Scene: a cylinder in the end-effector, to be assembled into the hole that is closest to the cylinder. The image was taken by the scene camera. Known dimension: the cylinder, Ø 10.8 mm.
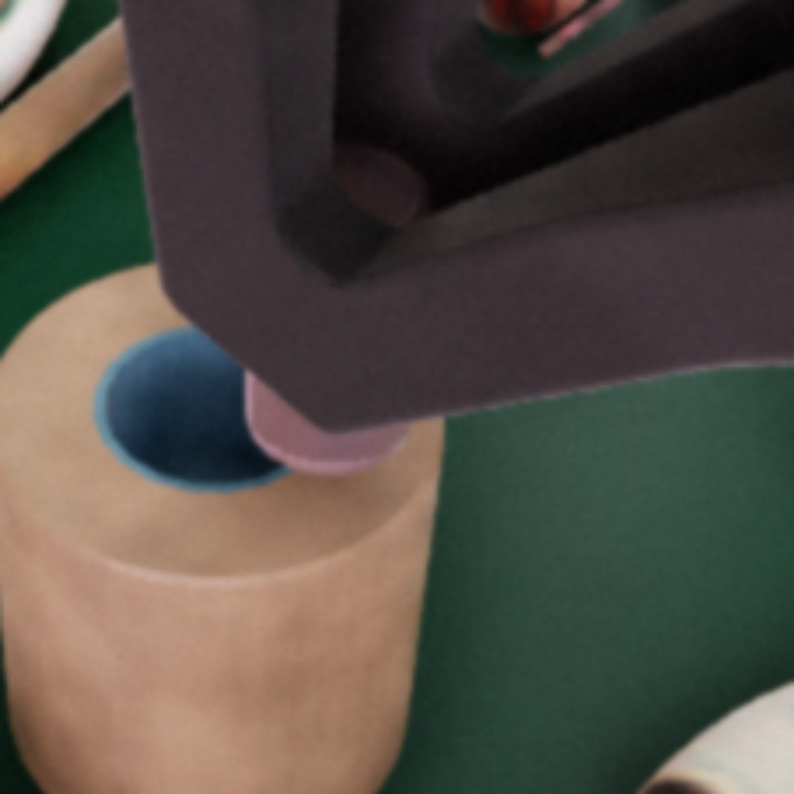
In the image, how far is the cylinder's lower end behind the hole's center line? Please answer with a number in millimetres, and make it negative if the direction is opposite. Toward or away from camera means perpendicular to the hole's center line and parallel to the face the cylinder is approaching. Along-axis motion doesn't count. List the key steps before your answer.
Bottom at x=329, y=422, hole at x=212, y=405
Gap along the axis ≈ 4.4 mm
Pushed straight in, it lands at x=325, y=470
Its miss has a component of 59.5 px toward the viewer
Scale that way ≈ 10.56 px/mm
Offset = 59.5 / 10.56 = 5.6 mm
Answer: -5.6

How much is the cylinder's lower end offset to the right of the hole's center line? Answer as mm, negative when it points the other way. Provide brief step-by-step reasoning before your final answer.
Bottom at x=329, y=422, hole at x=212, y=405
Gap along the axis ≈ 4.4 mm
Pushed straight in, it lands at x=325, y=470
Its miss has a component of 115.6 px to the right
Scale that way ≈ 14.88 px/mm
Offset = 115.6 / 14.88 = 7.8 mm
Answer: 7.8
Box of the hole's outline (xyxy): [104, 332, 320, 484]
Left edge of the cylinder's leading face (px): x=245, y=420
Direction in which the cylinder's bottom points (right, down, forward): [0.04, 0.74, 0.67]
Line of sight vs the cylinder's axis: 46 degrees
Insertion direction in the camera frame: [0.02, 0.73, 0.68]
